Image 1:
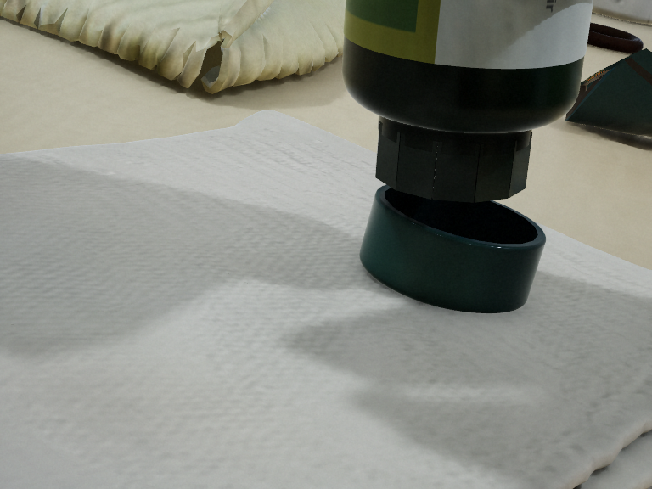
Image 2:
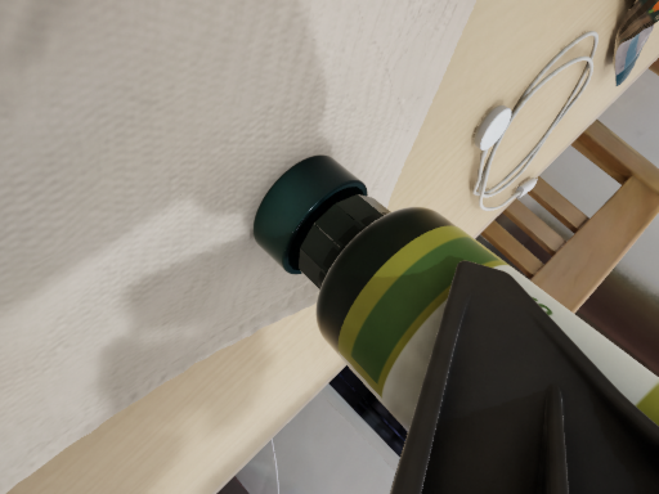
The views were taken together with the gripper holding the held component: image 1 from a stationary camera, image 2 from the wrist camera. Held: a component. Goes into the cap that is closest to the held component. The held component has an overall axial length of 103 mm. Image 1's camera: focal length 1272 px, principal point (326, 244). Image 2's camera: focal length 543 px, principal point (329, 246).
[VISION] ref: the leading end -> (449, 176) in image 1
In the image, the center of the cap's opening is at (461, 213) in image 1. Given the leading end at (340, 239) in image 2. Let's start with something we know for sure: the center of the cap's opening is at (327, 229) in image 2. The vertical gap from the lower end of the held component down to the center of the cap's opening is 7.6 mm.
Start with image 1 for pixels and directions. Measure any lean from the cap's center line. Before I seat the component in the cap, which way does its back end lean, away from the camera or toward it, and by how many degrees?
Toward the camera, by 3.4 degrees.
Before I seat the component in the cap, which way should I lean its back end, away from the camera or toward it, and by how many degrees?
Away from the camera, by 3.4 degrees.
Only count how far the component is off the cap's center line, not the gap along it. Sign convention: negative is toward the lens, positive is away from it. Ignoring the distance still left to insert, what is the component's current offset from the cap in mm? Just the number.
-1
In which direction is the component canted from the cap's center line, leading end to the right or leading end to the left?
right
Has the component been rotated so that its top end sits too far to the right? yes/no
no
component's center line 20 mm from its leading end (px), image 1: (458, 87)
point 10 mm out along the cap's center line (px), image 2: (348, 248)
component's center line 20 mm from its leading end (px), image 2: (382, 277)
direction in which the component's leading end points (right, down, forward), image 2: [-0.62, -0.57, 0.54]
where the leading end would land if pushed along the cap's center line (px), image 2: (323, 224)
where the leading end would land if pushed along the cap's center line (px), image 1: (440, 208)
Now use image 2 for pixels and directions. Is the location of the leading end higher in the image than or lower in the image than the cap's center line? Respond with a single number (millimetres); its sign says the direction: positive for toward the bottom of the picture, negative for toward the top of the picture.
0
